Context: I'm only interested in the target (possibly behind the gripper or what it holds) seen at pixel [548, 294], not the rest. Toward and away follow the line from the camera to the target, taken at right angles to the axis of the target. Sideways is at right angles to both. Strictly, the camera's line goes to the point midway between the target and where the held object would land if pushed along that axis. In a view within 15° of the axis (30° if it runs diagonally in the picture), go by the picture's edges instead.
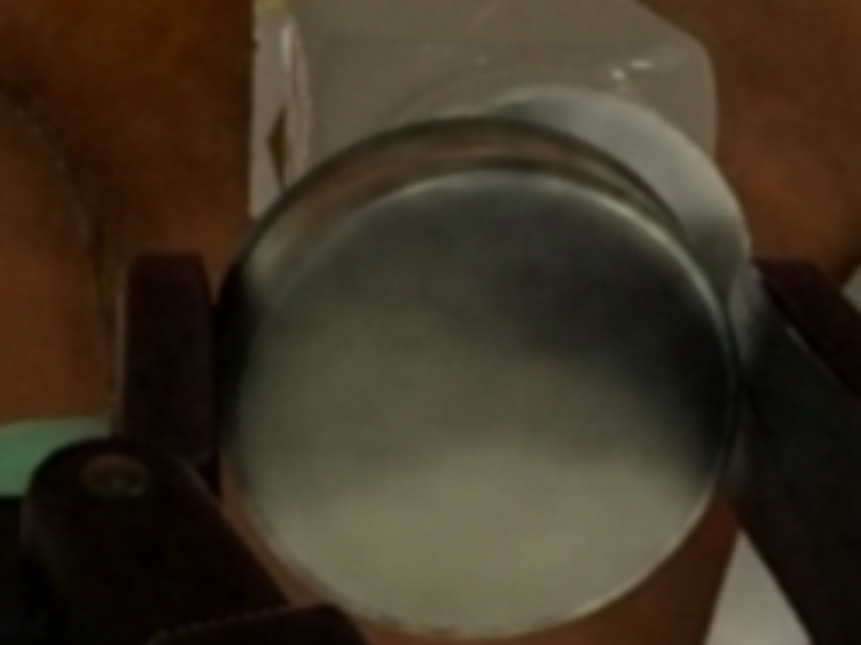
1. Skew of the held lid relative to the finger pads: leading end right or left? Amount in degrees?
0°
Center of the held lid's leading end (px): (458, 359)
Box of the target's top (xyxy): [342, 95, 756, 484]
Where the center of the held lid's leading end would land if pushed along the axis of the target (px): (435, 304)
